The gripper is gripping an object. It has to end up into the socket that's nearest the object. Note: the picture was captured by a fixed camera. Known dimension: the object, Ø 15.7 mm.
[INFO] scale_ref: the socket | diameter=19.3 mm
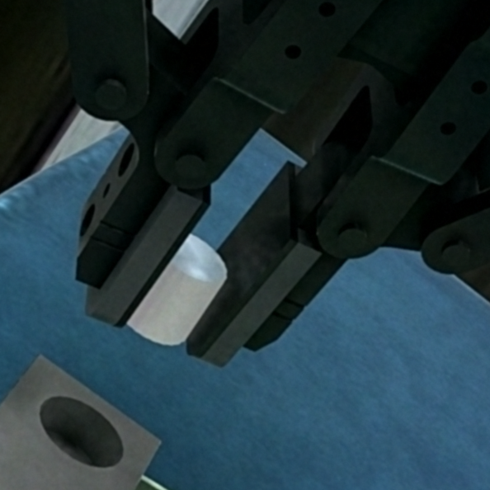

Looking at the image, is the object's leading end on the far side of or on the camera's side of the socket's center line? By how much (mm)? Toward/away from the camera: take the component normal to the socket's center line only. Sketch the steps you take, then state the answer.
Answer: Bottom at (150, 317), socket at (82, 431)
Gap along the axis ≈ 29.1 mm
Pushed straight in, it lands at (74, 419)
Its miss has a component of 5.5 px away from the camera
Scale that way ≈ 2.71 px/mm
Offset = 5.5 / 2.71 = 2.0 mm
Final answer: Far side, 2.0 mm
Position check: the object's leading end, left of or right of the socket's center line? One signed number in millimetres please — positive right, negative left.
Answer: -2.6
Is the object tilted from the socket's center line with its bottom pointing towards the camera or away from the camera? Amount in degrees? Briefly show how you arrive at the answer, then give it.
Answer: Bottom at (150, 317)
10 mm back along its center line: (175, 279)
If it were straight, that would be at (178, 280)
The difference has a component of 0.6 px towards the camera
At about 2.36 px/mm, that's 0.6 / 2.36 = 0.3 mm
Its rear end leans asin(0.3 / 10) = 2° that way, so its bottom points away from the camera
Final answer: Away, 2°
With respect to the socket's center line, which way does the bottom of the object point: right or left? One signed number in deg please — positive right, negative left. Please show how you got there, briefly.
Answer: Bottom at (150, 317)
10 mm back along its center line: (175, 279)
If it were straight, that would be at (178, 280)
The difference has a component of 2.9 px left
At about 5.28 px/mm, that's 2.9 / 5.28 = 0.5 mm
Its rear end leans asin(0.5 / 10) = 3° that way, so its bottom points right
Final answer: 3
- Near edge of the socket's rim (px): (65, 453)
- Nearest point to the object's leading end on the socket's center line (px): (158, 329)
